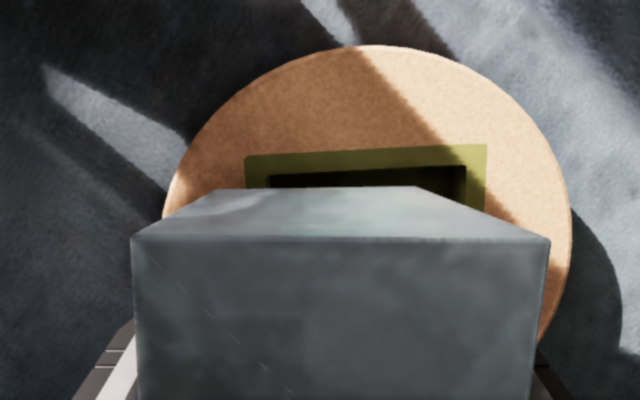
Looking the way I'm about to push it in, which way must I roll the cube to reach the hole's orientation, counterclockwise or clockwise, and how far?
Counterclockwise, 2.1°.
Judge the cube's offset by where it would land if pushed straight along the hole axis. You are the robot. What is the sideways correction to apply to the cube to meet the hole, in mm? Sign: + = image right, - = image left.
+20.0 mm
